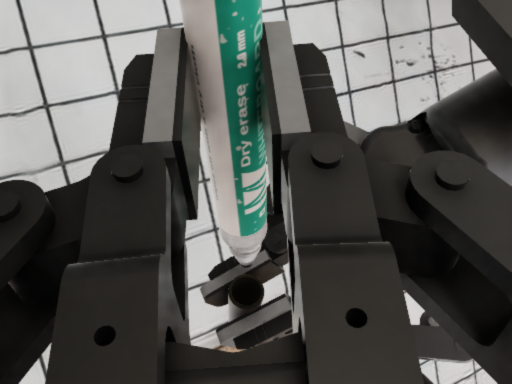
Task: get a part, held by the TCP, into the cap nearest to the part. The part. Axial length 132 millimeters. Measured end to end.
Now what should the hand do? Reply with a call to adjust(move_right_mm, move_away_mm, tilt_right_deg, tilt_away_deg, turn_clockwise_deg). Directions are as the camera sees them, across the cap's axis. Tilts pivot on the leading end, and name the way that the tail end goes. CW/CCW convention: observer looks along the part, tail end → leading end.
adjust(1.1, 4.7, 6, -3, 0)
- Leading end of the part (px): (247, 267)
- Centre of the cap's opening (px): (246, 290)
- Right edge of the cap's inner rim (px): (261, 293)
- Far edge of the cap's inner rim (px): (248, 277)
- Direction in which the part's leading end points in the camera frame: [0.03, 0.56, 0.83]
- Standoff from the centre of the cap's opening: 38 mm
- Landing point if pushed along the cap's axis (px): (242, 300)
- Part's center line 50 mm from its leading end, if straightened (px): (256, 200)
